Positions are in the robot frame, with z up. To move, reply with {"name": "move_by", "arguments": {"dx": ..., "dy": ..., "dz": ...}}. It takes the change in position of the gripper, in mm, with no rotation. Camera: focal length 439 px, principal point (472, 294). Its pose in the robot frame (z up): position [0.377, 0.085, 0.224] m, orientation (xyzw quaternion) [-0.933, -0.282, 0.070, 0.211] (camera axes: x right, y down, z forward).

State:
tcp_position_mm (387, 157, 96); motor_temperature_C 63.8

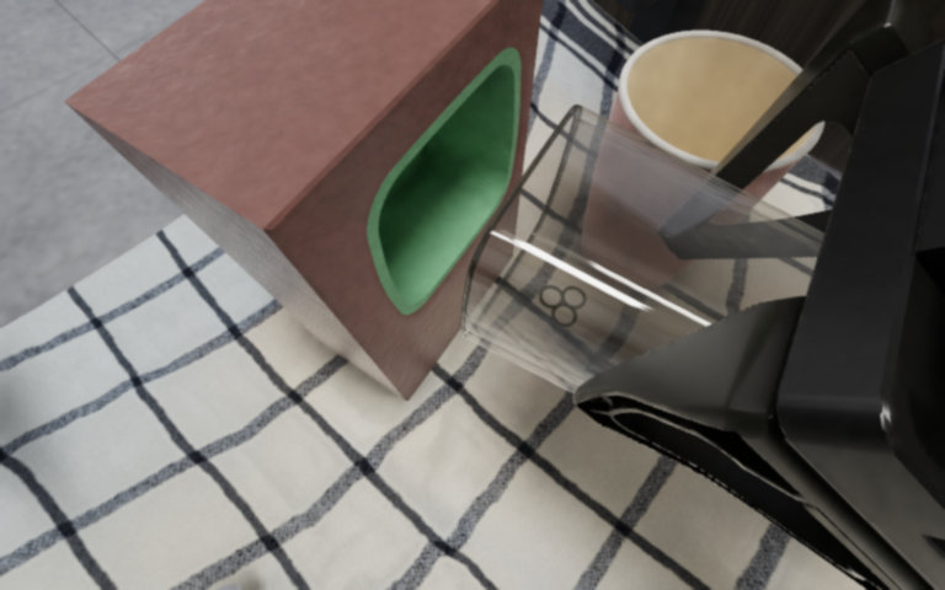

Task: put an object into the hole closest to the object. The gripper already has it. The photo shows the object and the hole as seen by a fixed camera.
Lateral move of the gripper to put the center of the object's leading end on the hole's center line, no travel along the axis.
{"name": "move_by", "arguments": {"dx": 0, "dy": 1, "dz": 0}}

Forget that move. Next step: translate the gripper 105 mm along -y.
{"name": "move_by", "arguments": {"dx": 0, "dy": -105, "dz": 0}}
